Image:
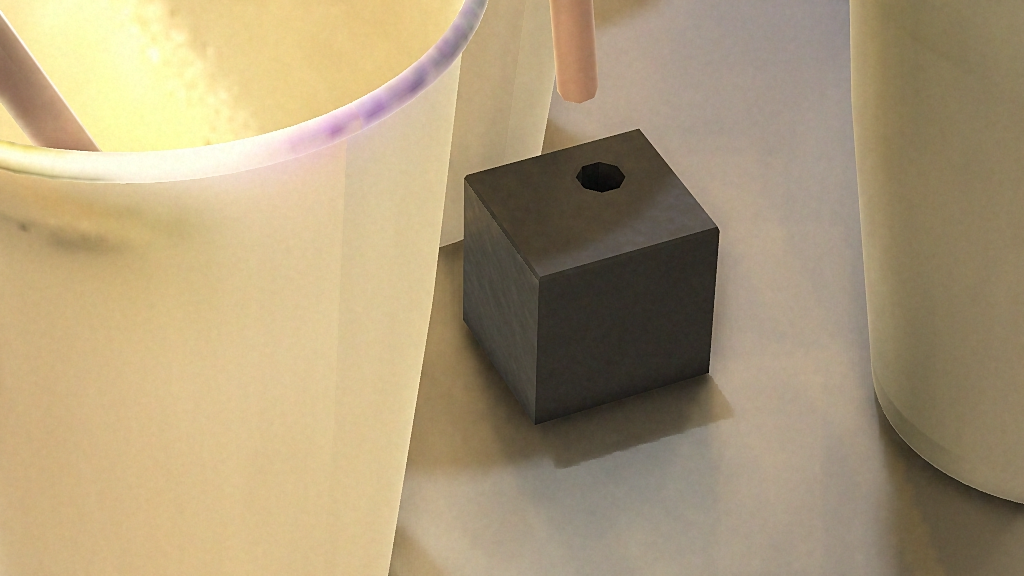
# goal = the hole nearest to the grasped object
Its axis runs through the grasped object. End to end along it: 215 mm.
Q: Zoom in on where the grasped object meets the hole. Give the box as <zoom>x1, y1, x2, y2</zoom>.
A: <zoom>420, 0, 730, 310</zoom>
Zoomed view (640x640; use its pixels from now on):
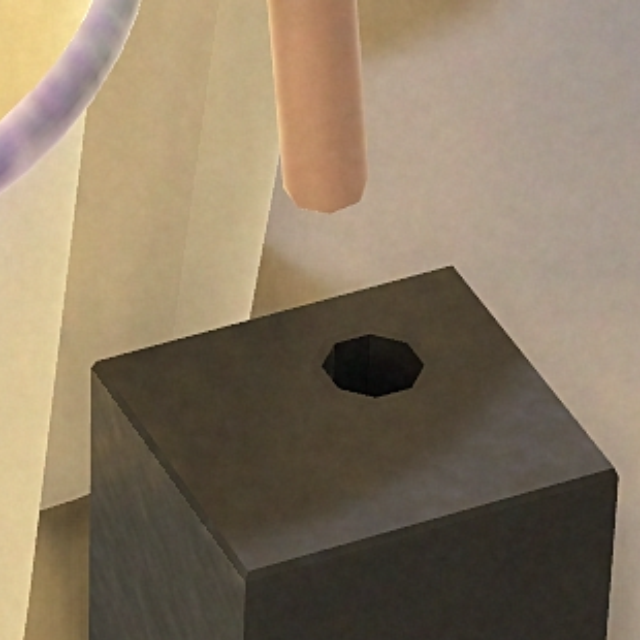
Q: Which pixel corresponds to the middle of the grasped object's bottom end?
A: (326, 186)
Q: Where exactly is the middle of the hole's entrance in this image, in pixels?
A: (373, 365)
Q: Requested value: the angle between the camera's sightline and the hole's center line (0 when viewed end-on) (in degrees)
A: 52
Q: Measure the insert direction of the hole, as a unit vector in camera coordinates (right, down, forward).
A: [-0.02, 0.76, 0.64]
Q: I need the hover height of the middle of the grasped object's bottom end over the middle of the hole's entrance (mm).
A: 20.7
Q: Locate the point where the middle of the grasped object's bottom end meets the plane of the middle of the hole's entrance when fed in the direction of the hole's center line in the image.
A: (317, 430)
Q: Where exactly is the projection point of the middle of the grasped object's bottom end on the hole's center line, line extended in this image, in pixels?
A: (383, 122)
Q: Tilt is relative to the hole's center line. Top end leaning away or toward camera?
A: toward
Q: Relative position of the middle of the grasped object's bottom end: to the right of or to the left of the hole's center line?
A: left
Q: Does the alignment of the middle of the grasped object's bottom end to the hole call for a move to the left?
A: no
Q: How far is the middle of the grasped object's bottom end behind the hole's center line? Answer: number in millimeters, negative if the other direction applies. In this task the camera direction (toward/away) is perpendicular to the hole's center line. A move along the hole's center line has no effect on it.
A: -7.4
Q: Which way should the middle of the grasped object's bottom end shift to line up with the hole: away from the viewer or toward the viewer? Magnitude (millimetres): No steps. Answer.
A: 7.4 mm away
